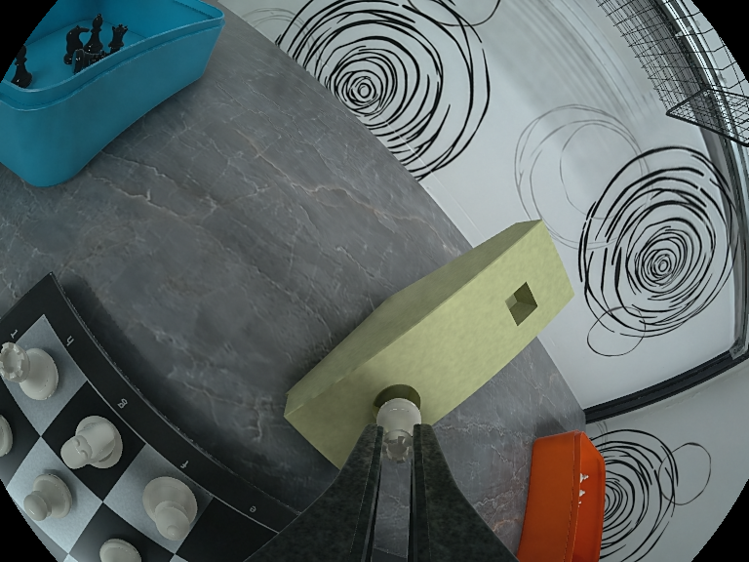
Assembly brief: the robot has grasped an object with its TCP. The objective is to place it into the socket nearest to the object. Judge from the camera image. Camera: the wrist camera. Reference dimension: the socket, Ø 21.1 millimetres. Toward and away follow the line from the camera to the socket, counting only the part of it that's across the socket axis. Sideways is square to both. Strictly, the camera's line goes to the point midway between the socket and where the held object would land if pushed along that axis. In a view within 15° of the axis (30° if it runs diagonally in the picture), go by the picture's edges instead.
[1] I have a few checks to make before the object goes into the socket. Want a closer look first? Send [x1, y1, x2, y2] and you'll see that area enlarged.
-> [340, 360, 460, 480]
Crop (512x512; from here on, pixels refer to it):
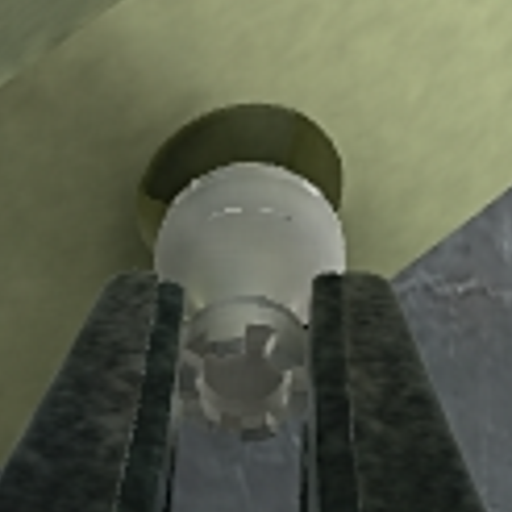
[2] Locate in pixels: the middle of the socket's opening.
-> (241, 197)
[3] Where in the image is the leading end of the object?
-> (250, 240)
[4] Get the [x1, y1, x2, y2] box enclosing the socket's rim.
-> [136, 103, 343, 285]
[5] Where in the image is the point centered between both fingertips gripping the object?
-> (244, 335)
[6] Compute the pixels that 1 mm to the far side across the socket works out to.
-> 8.3
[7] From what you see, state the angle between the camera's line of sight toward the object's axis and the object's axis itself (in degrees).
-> 26°
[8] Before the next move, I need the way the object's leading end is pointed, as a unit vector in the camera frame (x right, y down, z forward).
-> [0.10, 0.01, 1.00]
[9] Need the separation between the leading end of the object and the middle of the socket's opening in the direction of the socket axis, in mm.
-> 2.5 mm
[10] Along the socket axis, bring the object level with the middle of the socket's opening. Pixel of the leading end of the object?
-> (244, 228)
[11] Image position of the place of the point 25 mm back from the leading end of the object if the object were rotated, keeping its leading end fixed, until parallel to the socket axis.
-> (326, 388)
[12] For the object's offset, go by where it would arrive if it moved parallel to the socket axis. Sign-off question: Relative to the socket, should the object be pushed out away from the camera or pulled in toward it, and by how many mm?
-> In toward the camera, 3.5 mm
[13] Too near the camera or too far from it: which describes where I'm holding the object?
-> Too far from it.
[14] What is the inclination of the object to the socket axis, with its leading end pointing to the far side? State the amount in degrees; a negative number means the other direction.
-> 11
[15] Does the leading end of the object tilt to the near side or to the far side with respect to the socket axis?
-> Far side
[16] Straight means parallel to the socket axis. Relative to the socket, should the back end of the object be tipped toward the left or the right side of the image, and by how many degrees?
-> Toward the right side, 12 degrees
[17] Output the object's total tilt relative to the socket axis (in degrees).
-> 16°
